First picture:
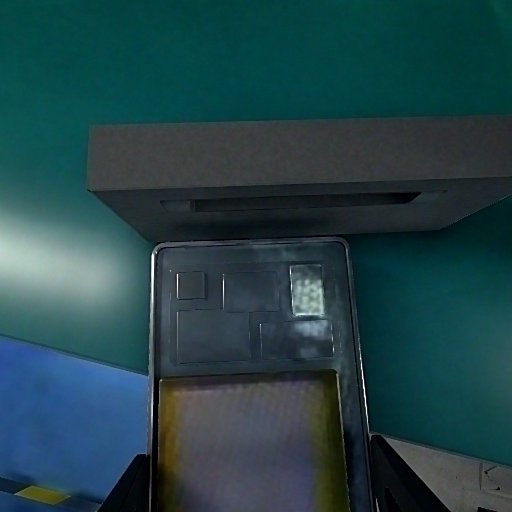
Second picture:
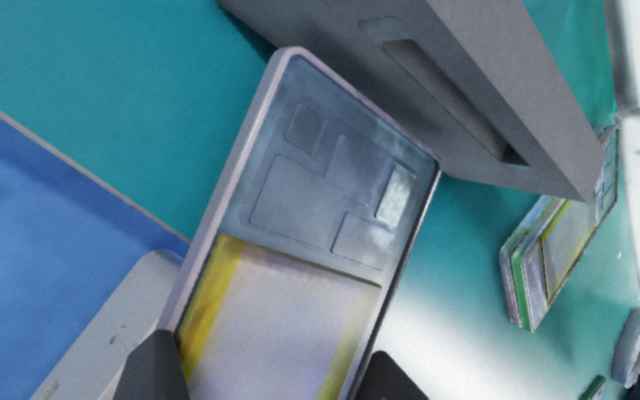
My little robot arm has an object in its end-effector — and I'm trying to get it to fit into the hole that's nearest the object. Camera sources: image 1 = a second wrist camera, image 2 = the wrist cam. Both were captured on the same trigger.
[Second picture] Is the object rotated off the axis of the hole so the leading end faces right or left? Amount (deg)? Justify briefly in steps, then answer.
Leading end at [377, 111]
50 mm back along its center line: [318, 257]
If it were straight, that would be at [319, 257]
The difference has a component of 0.8 px left
At about 3.19 px/mm, that's 0.8 / 3.19 = 0.3 mm
Its rear end leans asin(0.3 / 50) = 0° that way
Final answer: 0 deg
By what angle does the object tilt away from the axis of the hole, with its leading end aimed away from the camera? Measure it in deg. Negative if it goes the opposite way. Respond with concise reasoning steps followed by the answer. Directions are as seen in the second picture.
If it were straight, the object would be seen about 73° from end-on
It's seen about 72° from end-on
Its rear end leans 73 - 72 = 1° toward the camera, so its leading end points away from the camera
Final answer: 1
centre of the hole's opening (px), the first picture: [303, 202]
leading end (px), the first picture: [251, 240]
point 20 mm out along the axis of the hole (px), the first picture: [308, 255]
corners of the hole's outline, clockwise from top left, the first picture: [185, 200], [423, 192], [408, 203], [190, 211]
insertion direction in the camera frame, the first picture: [-0.05, -0.98, 0.20]
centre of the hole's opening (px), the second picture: [468, 115]
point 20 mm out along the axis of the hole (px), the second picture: [445, 174]
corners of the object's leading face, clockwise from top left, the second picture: [281, 43], [298, 40], [445, 159], [428, 157]
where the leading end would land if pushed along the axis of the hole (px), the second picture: [387, 85]
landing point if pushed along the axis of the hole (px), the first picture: [250, 220]
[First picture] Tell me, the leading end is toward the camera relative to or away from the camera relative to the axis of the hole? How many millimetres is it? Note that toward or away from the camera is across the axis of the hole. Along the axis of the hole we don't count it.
away, 17.1 mm
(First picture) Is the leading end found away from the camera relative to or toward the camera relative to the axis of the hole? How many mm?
away, 17.1 mm
